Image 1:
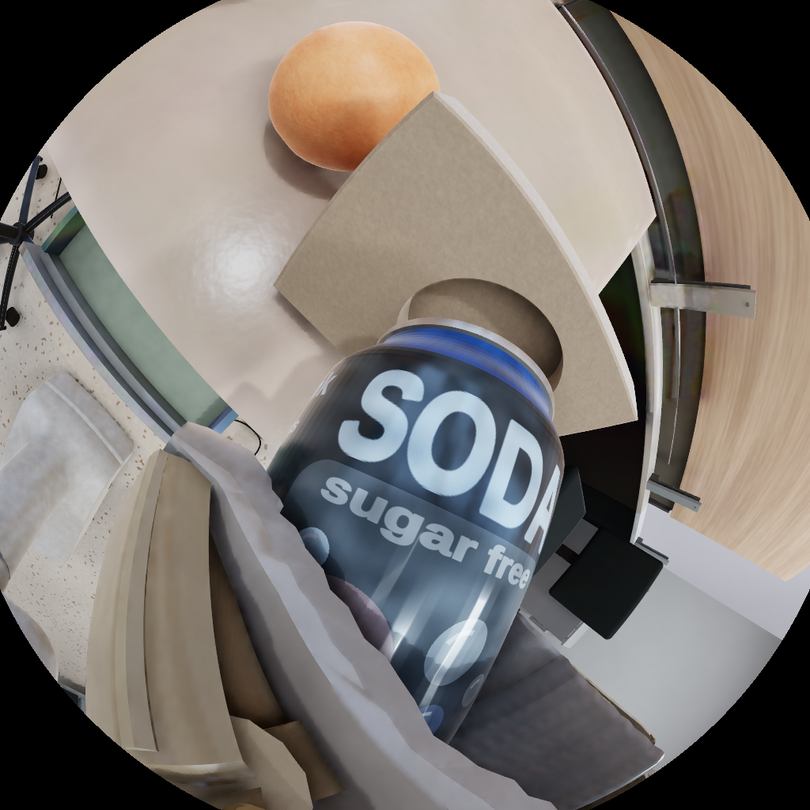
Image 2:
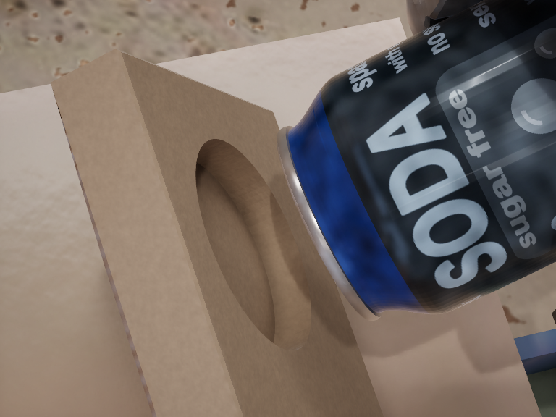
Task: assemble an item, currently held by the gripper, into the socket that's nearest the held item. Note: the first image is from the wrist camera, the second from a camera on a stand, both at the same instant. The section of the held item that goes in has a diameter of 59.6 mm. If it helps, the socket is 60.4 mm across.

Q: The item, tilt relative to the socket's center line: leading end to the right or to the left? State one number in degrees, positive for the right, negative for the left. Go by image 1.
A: 1

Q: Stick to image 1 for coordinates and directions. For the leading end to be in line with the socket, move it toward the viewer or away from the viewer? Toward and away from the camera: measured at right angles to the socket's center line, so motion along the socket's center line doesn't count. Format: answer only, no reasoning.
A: away

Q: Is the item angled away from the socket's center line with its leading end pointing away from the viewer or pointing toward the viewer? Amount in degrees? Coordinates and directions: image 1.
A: 8° toward

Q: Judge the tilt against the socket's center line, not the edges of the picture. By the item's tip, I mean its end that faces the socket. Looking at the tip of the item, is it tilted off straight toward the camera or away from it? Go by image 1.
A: Toward
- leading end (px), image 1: [460, 390]
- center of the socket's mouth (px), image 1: [475, 358]
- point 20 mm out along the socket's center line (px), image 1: [458, 399]
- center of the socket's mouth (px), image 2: [257, 242]
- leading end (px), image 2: [325, 225]
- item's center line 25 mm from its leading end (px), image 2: [413, 182]
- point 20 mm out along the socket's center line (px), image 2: [323, 214]
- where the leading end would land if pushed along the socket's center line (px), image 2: [255, 254]
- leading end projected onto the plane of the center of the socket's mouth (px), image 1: [478, 347]

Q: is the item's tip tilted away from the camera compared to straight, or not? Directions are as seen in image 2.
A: no

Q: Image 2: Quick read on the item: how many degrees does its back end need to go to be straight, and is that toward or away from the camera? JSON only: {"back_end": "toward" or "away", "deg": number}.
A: {"back_end": "toward", "deg": 7}

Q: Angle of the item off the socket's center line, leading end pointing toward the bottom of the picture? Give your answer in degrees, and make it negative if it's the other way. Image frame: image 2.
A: 3
